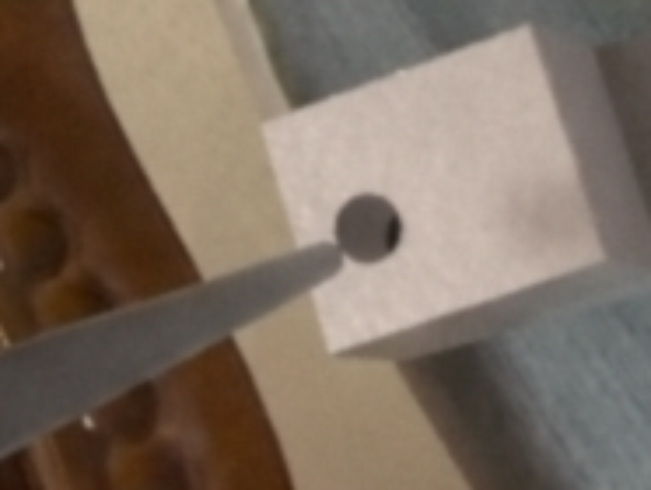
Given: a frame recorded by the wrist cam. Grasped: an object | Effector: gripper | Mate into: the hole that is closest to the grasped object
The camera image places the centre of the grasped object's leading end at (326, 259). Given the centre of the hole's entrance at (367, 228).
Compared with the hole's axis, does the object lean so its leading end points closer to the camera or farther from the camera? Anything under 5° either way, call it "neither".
farther

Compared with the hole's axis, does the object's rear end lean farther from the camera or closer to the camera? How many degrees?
closer, 12°

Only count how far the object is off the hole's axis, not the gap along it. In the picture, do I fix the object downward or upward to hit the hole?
Fix it upward in the picture.

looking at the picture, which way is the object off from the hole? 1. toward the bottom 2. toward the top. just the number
1

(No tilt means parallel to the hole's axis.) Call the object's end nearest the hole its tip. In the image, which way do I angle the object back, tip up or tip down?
Tip down

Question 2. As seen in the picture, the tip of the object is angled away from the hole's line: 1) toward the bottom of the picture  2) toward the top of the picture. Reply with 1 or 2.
2

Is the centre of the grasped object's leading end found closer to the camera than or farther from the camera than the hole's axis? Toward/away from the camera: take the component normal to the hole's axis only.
closer

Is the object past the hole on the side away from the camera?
No
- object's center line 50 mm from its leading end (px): (254, 291)
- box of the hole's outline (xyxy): [334, 193, 401, 264]
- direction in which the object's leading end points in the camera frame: [0.21, 0.04, 0.98]
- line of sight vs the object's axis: 10°
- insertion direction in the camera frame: [0.39, 0.15, 0.91]
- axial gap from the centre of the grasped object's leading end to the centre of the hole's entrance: 27.7 mm
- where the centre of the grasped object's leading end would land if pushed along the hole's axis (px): (397, 269)
